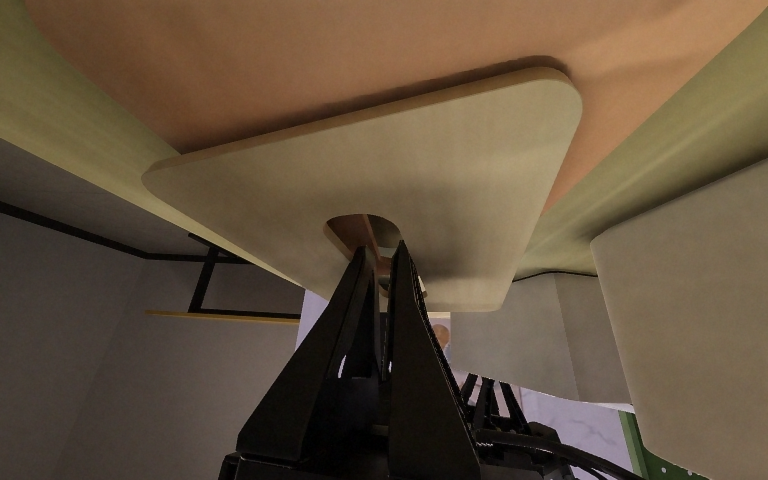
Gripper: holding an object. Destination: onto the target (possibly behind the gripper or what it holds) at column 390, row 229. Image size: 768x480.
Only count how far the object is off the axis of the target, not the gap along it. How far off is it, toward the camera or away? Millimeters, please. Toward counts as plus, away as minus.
-12.2 mm
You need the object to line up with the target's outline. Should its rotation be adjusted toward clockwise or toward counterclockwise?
It should be adjusted toward clockwise.
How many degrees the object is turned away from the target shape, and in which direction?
11.8° counterclockwise
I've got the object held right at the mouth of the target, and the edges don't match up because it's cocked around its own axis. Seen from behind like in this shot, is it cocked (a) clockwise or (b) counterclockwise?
b
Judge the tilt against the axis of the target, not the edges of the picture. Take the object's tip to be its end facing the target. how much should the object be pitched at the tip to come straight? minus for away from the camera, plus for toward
+7.9°
